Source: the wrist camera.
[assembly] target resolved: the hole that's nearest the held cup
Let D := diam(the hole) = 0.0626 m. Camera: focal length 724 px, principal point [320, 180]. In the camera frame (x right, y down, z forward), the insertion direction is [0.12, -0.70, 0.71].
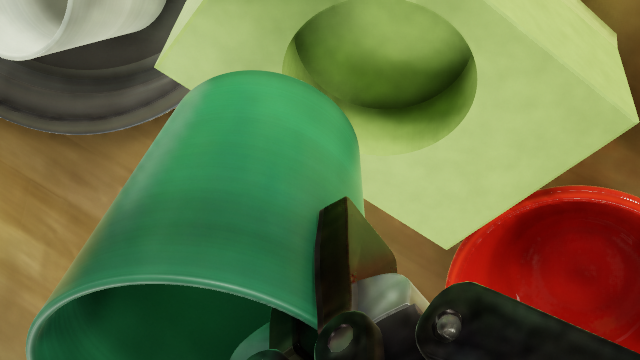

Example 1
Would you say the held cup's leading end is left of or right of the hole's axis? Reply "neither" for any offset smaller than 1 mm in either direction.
left
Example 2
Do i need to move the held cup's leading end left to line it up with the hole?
no
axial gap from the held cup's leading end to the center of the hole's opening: 32.2 mm
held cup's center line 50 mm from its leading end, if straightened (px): [230, 280]
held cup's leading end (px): [265, 146]
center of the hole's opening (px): [378, 83]
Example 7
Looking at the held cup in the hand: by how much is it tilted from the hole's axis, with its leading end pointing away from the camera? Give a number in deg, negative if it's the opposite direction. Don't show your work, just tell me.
2
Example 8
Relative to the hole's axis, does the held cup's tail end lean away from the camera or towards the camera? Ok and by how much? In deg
towards, 2°
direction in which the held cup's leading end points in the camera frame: [0.11, -0.67, 0.73]
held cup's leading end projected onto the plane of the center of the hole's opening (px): [282, 81]
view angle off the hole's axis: 37°
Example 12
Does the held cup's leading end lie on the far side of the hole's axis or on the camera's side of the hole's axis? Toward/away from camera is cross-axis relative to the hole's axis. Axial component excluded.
far side
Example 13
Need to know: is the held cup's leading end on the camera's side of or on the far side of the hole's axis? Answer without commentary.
far side
